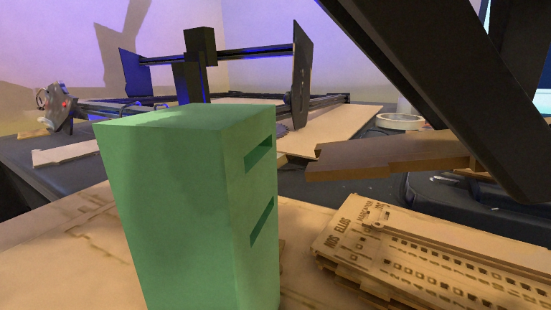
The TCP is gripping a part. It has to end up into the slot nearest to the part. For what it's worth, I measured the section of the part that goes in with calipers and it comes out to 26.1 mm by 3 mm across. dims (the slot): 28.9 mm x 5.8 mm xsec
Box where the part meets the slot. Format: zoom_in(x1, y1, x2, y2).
zoom_in(150, 0, 460, 310)
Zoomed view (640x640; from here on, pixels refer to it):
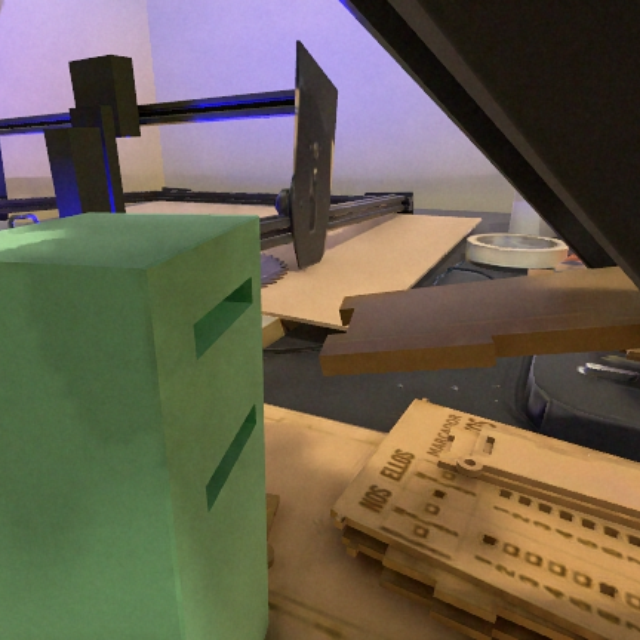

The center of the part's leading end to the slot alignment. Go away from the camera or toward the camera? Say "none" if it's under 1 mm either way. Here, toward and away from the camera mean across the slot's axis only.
away

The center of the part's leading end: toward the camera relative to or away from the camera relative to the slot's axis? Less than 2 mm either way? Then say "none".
toward

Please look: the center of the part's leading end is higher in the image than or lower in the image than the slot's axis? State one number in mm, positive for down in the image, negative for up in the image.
+1.6

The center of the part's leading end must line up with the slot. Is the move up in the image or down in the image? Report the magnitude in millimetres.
up, 1.6 mm

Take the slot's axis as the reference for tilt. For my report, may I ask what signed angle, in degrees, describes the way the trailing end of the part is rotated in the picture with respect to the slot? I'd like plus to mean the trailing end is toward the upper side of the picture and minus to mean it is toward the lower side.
+10°

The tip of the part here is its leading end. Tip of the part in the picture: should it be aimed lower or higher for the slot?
higher

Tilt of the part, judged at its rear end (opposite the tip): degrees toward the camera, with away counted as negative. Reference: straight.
5°

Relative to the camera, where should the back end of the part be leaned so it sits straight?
Away from the camera

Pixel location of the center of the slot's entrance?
x=228, y=312

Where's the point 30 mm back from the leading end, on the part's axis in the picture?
x=564, y=309

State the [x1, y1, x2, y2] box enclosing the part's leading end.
[317, 299, 347, 372]

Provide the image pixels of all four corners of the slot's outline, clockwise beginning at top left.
x=193, y=324, x=251, y=275, x=252, y=303, x=196, y=361

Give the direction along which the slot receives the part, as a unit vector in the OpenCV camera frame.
[-0.96, -0.07, 0.27]

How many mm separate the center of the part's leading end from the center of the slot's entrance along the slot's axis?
19.3 mm

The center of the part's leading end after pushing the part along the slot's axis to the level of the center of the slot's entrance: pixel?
x=215, y=320

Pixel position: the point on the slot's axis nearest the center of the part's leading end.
x=339, y=320
